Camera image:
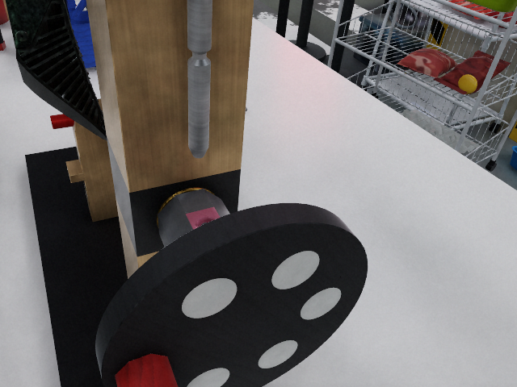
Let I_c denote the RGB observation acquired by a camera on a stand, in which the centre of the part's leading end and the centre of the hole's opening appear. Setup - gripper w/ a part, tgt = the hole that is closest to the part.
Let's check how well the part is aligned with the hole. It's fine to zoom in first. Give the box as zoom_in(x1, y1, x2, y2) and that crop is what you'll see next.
zoom_in(80, 50, 330, 300)
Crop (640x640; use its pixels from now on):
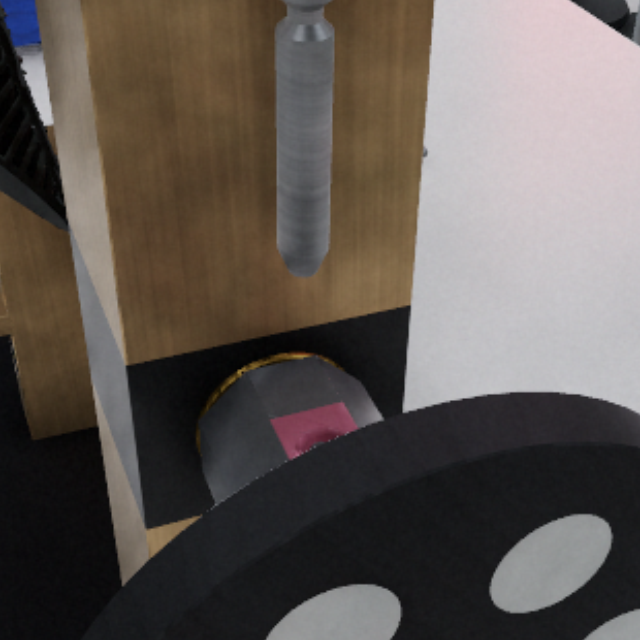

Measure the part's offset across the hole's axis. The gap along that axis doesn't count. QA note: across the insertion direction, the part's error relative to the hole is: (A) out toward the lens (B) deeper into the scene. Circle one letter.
A

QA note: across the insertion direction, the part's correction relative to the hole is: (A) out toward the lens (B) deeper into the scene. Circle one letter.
B

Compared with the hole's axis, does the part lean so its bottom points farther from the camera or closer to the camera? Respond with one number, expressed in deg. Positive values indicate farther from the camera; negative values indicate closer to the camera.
1

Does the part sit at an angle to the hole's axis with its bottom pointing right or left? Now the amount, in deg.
0°

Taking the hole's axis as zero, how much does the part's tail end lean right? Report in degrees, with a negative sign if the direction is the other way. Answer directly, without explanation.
0
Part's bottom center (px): (303, 271)
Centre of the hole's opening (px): (327, 447)
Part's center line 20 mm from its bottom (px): (304, 120)
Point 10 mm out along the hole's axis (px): (328, 393)
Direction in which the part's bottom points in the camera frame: [-0.09, 0.76, 0.64]
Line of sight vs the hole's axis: 46°
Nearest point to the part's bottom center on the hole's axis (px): (330, 262)
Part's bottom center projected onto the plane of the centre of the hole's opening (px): (302, 457)
